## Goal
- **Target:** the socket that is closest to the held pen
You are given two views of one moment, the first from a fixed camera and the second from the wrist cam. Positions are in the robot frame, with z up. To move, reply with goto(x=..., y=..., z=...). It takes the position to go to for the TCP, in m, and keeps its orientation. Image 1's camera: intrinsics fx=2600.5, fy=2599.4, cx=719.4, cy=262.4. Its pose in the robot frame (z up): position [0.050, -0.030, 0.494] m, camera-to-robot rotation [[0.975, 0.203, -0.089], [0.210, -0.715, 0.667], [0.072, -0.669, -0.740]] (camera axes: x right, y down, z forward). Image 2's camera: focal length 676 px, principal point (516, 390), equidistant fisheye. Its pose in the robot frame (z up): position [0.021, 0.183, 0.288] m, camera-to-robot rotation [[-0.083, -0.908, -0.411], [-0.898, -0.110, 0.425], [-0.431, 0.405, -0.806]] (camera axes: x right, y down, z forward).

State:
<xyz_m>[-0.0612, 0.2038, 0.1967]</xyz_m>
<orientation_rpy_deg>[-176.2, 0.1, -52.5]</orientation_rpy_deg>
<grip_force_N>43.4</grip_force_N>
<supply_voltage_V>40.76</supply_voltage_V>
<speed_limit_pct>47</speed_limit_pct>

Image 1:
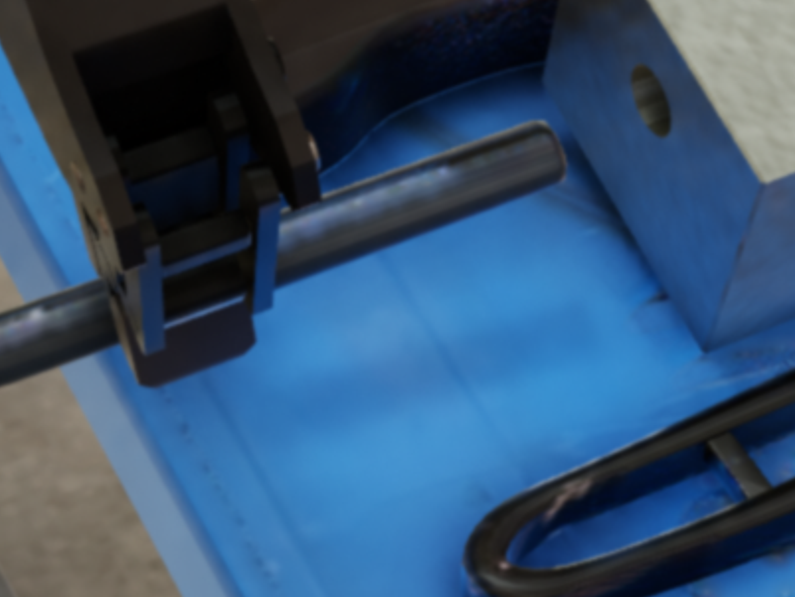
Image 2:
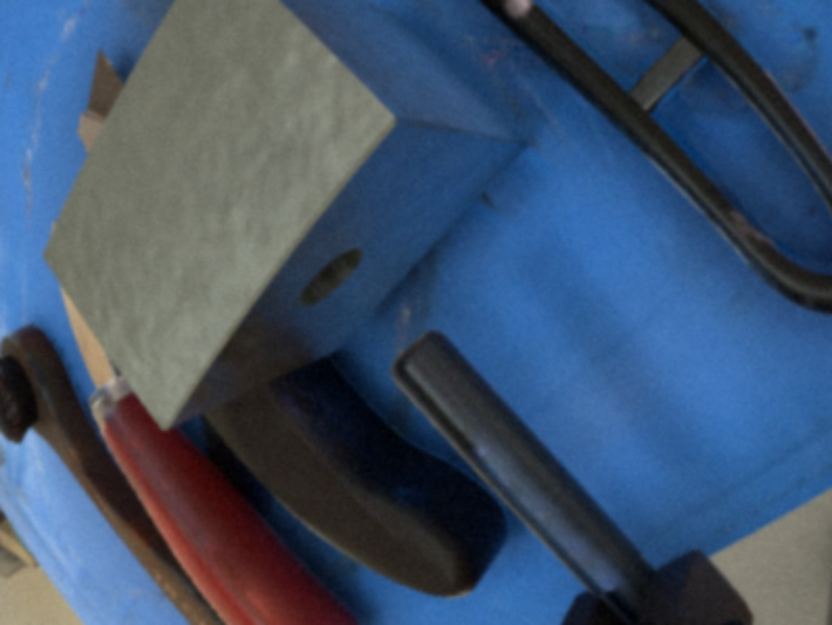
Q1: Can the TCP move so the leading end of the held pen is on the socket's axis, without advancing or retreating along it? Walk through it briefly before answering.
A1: Now at [-0.0612, 0.2038, 0.1967]
Move by [0.0022, -0.0024, 0.0071]
x: -0.0612 + 0.0022 = -0.0590
y: 0.2038 - 0.0024 = 0.2014
z: 0.1967 + 0.0071 = 0.2038
Answer: goto(x=-0.0590, y=0.2014, z=0.2038)
